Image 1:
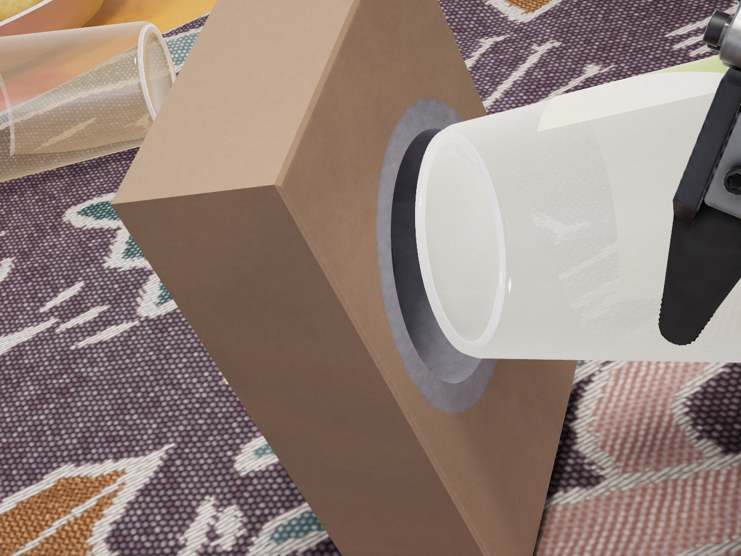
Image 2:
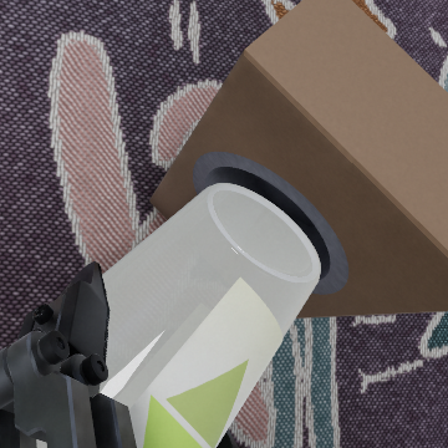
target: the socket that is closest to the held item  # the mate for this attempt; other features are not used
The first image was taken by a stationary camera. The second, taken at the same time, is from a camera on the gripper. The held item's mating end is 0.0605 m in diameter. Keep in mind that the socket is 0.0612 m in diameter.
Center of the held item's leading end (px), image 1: [455, 246]
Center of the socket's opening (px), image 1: [446, 255]
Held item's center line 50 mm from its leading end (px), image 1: [660, 218]
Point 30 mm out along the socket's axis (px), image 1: [565, 244]
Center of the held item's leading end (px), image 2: [259, 229]
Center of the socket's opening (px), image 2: [262, 226]
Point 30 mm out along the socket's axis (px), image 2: [213, 277]
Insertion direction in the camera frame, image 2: [0.70, -0.65, 0.31]
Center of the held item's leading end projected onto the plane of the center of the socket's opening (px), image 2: [264, 224]
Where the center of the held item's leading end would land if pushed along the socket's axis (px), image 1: [442, 247]

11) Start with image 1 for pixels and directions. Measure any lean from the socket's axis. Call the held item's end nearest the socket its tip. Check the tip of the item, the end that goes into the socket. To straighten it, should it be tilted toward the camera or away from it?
Away from it

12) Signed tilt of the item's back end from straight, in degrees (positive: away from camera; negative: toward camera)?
+2.3°

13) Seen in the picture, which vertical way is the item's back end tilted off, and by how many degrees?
Up, 2.0°

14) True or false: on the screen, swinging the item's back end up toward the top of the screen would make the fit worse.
True

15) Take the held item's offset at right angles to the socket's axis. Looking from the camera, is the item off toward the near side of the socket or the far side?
Near side

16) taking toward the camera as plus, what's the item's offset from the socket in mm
+2 mm

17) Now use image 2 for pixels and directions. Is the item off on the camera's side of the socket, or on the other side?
the camera's side
